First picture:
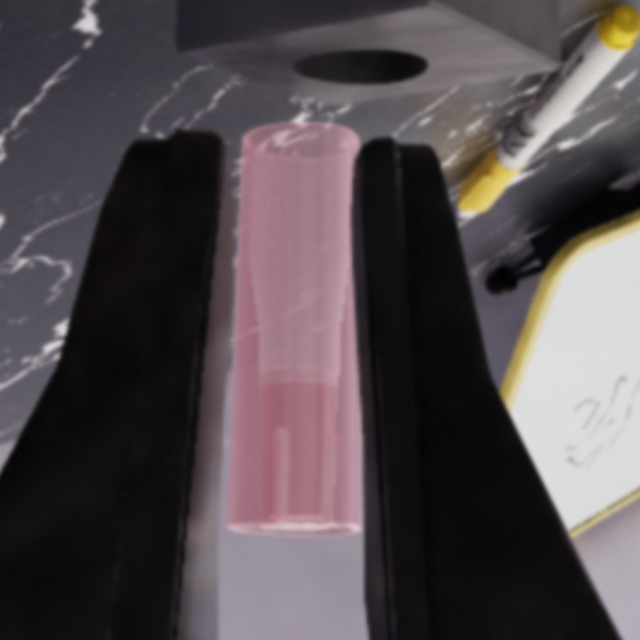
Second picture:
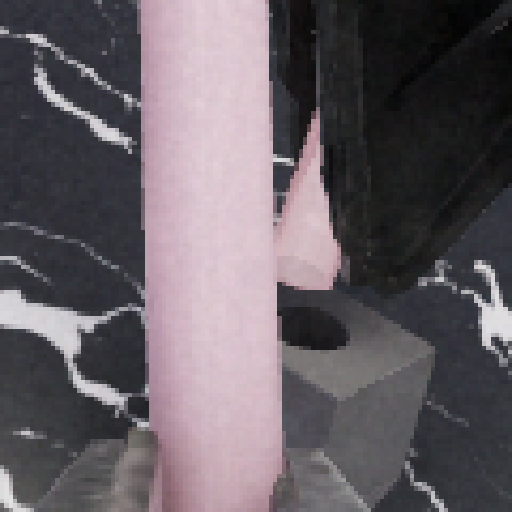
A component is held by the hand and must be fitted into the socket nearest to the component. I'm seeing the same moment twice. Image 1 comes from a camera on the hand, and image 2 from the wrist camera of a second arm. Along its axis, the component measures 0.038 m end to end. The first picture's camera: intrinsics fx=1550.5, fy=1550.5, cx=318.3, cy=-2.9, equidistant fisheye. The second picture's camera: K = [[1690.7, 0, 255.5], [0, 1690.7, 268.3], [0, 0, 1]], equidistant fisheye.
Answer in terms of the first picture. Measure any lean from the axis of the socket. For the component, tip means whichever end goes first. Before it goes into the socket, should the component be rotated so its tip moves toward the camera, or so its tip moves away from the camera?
It should be rotated so its tip moves toward the camera.
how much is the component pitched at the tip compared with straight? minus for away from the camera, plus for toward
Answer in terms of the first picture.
-7°
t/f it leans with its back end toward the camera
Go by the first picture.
true
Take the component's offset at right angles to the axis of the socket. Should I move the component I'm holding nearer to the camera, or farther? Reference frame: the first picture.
I should move it nearer.
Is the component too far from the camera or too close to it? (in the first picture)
Too far from the camera, by 2 mm.
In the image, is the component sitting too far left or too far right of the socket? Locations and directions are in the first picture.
Left
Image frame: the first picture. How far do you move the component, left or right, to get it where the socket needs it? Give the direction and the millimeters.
6 mm right
